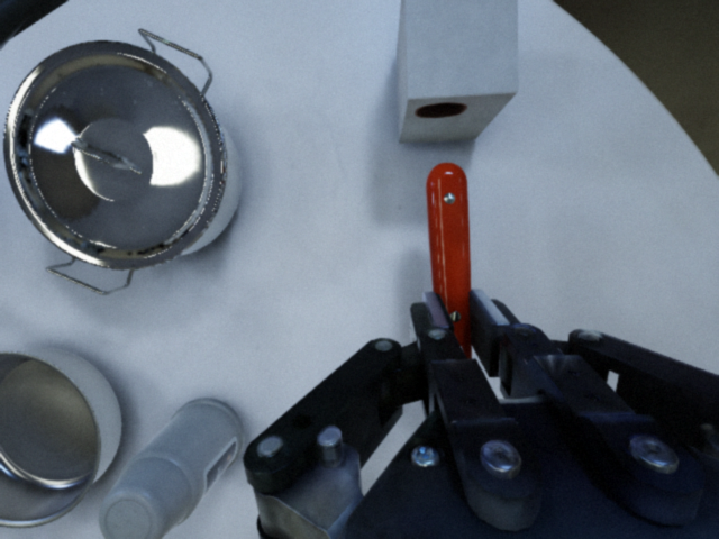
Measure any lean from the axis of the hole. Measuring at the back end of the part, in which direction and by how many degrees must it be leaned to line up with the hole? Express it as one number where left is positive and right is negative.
+2°
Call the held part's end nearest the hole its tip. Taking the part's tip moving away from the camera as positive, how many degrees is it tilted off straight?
2°
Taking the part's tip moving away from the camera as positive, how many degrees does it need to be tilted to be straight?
-2°
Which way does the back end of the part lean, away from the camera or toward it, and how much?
Toward the camera, 2 degrees.
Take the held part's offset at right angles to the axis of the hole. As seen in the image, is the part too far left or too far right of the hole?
Too far right
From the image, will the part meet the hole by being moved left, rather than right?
Yes
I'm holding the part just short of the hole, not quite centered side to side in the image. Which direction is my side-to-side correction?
Leftward.
